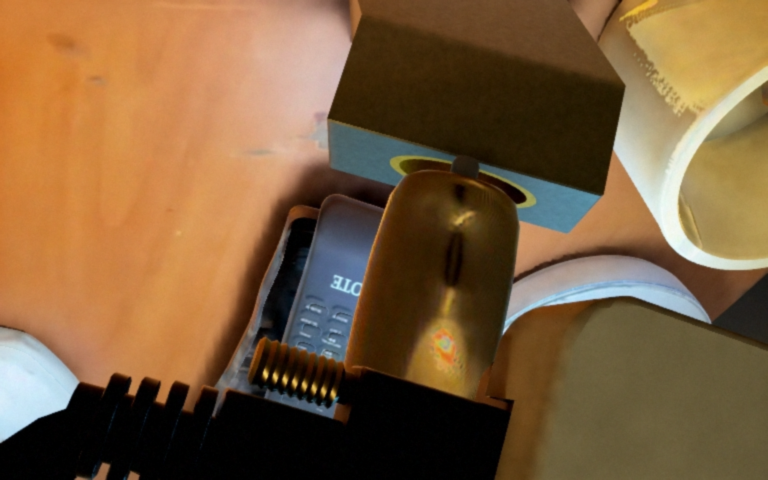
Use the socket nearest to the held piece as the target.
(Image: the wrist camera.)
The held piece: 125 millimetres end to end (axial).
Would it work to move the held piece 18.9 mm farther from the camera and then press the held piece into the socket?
Yes. It's already straight, so go ahead.
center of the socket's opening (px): (462, 182)
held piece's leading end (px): (466, 161)
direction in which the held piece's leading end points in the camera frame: [0.24, -0.92, 0.31]
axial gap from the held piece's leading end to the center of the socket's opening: 1.8 mm
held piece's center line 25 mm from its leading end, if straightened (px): (444, 246)
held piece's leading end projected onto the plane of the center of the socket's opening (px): (468, 155)
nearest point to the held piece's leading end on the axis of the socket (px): (461, 187)
